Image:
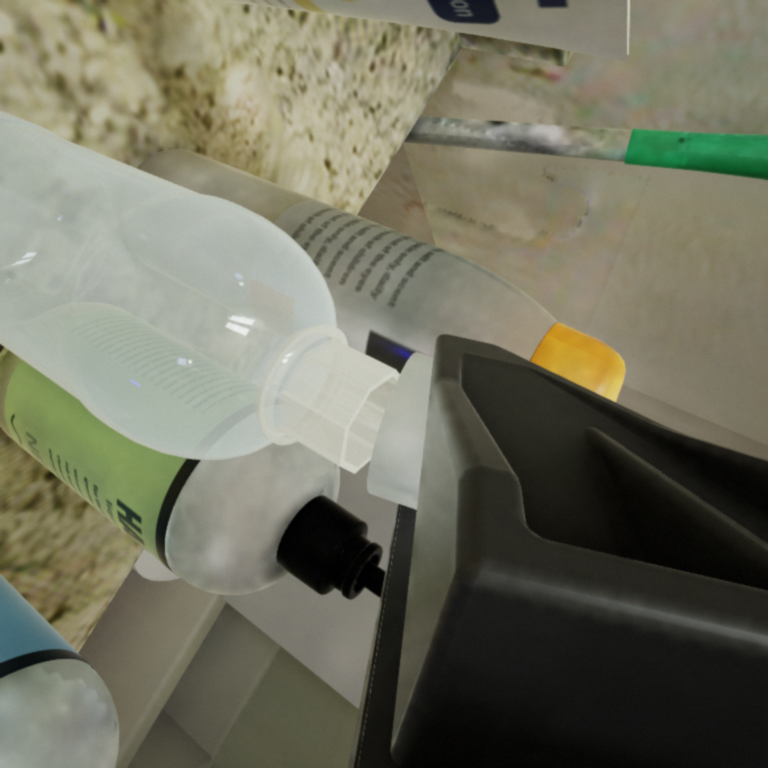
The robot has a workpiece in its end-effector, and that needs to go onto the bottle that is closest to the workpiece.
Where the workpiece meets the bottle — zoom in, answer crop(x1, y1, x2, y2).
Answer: crop(280, 250, 530, 500)
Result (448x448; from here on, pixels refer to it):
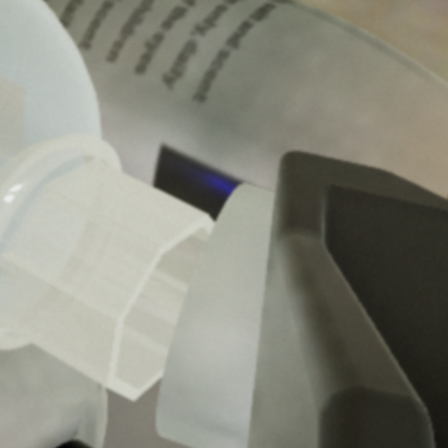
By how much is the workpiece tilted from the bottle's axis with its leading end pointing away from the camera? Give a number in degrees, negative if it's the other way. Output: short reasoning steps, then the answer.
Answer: If it were straight, the workpiece would be seen about 70° from end-on
It's seen about 82° from end-on
Its tail end leans 82 - 70 = 12° away from the camera, so its leading end points toward the camera
Answer: -12
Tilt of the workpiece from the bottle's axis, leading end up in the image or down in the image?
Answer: down
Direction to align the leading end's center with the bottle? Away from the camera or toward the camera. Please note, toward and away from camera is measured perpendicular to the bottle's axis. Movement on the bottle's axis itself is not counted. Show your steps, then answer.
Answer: Leading end at [203, 308], bottle at [170, 309]
Gap along the axis ≈ 4.3 mm
Pushed straight on, it lands at [171, 291]
Its miss has a component of 6.7 px toward the camera
Scale that way ≈ 3.36 px/mm
Offset = 6.7 / 3.36 = 2.0 mm
Answer: away
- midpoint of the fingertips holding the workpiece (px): [309, 275]
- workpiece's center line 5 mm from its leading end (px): [247, 323]
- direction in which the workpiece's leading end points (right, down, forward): [-0.93, -0.30, 0.19]
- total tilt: 15°
